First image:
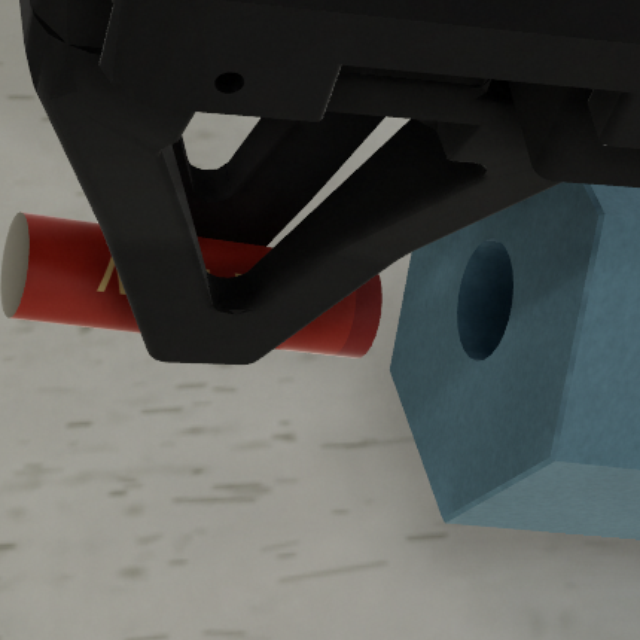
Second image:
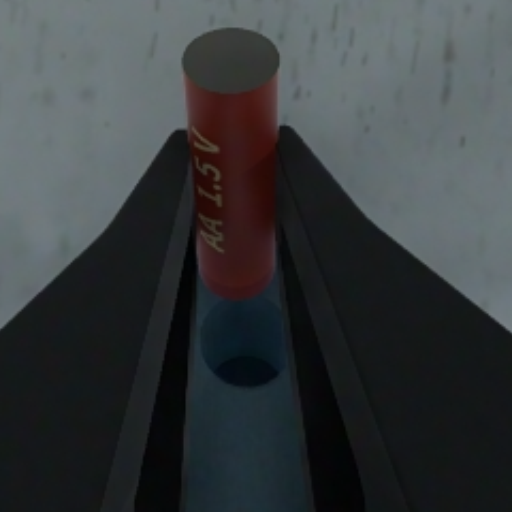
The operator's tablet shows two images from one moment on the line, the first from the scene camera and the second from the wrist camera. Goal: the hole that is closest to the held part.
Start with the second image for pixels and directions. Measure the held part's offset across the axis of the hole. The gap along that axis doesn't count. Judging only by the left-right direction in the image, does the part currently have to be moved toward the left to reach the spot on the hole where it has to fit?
No

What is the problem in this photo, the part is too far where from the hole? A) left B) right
A

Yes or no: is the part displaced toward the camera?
No

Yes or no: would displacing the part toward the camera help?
Yes

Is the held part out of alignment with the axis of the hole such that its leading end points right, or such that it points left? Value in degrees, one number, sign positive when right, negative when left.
+0.5

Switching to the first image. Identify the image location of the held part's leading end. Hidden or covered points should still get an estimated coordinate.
(369, 310)

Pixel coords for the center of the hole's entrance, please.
(484, 299)

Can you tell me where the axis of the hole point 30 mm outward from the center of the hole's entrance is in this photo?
(286, 271)

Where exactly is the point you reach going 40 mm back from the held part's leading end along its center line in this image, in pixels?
(86, 274)

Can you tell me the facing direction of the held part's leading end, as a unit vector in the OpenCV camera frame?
[0.87, 0.09, 0.49]

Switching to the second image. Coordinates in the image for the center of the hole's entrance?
(246, 338)

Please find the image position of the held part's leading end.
(236, 267)

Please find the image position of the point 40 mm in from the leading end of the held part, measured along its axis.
(232, 107)

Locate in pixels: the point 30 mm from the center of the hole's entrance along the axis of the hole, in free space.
(246, 240)

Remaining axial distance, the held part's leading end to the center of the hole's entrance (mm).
16 mm

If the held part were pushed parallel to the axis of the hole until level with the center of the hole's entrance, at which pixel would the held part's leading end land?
(237, 317)

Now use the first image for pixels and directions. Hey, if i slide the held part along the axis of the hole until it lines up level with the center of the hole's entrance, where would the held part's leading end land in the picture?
(474, 325)

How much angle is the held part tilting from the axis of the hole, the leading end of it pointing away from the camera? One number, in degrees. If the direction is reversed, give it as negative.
+0.3
